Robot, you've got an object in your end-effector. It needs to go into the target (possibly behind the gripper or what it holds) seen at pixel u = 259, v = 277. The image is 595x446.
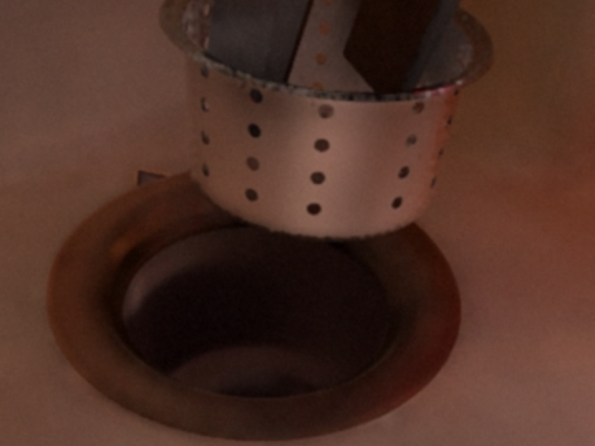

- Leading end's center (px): (311,178)
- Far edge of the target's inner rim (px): (268,183)
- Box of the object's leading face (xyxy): [189, 121, 430, 245]
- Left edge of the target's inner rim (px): (92,264)
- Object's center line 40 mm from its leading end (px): (328,30)
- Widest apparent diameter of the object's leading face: 243 px
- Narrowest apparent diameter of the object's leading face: 121 px
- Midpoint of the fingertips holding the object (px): (309,91)
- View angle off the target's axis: 50°
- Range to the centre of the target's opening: 27.7 cm
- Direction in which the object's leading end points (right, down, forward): [-0.12, 0.79, 0.60]
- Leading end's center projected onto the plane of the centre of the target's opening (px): (303,269)
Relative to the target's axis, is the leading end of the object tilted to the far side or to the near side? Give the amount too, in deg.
Near side, 5°
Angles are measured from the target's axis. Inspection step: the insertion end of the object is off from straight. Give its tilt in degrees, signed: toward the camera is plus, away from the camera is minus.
5°
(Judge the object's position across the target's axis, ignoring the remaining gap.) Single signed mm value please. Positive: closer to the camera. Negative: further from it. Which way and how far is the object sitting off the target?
-5
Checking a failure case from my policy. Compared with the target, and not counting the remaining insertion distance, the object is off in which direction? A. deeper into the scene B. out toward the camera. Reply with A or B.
A
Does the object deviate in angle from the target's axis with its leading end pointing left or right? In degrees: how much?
Left, 1°
